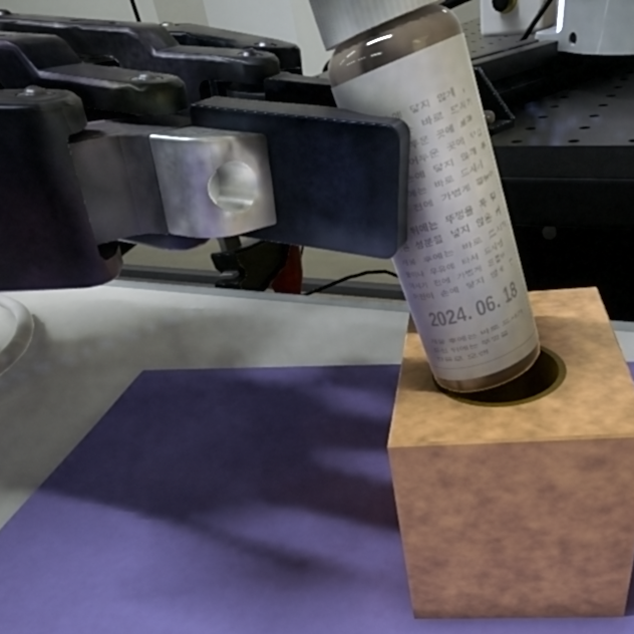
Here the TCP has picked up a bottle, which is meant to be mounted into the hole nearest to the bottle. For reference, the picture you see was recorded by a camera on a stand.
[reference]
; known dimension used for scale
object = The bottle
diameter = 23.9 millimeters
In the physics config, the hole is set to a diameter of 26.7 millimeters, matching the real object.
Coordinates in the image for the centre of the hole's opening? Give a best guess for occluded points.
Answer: [498, 370]

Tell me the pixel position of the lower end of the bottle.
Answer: [488, 366]

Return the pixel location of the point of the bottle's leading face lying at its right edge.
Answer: [541, 352]

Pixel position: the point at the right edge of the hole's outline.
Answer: [559, 368]

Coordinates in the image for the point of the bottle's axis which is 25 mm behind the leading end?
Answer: [455, 256]

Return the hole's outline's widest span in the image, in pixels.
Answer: 120

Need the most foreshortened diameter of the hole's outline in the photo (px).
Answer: 60

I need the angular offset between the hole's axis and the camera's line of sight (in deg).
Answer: 60.3

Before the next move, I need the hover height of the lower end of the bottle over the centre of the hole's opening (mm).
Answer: 2.5

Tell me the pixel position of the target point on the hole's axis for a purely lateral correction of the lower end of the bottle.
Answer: [498, 360]

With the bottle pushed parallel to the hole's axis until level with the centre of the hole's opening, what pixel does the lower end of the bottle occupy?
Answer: [488, 377]

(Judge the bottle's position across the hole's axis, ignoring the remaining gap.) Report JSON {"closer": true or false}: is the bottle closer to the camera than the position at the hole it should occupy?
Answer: {"closer": true}

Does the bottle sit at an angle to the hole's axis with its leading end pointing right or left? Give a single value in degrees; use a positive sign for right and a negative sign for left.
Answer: 13.8

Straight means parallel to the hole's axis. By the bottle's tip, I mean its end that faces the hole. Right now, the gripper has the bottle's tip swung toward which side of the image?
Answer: Right

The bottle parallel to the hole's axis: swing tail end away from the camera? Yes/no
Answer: No

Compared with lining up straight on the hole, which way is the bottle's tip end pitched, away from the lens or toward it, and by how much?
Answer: Toward the lens, 4.0°
